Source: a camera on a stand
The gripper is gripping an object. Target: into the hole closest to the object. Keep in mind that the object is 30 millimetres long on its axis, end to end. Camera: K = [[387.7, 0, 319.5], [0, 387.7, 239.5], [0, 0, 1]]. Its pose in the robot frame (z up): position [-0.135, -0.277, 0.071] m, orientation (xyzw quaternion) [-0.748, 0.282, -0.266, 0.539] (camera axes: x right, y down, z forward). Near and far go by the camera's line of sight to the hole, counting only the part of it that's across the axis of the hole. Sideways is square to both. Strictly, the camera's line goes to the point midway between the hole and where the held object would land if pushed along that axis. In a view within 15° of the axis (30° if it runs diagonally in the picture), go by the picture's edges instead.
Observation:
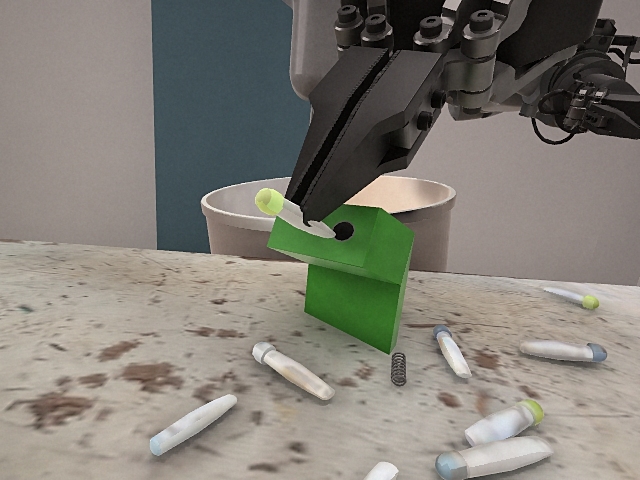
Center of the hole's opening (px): (342, 231)
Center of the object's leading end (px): (328, 234)
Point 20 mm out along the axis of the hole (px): (299, 206)
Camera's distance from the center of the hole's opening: 11.3 cm

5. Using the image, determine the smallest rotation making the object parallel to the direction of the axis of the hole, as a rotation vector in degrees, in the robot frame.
[-2, -1, -4]

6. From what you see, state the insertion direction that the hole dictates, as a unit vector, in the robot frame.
[0.90, 0.00, -0.43]

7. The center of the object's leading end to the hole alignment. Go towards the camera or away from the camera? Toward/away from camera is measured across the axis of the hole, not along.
Towards

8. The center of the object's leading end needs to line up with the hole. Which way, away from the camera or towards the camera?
Towards

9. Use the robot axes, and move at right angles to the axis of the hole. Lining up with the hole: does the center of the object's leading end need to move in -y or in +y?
-y

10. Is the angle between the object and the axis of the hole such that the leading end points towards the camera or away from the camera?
Away

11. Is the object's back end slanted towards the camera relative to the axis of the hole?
Yes

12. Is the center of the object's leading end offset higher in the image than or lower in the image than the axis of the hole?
Lower

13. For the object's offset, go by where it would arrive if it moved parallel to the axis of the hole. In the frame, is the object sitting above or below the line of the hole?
Below
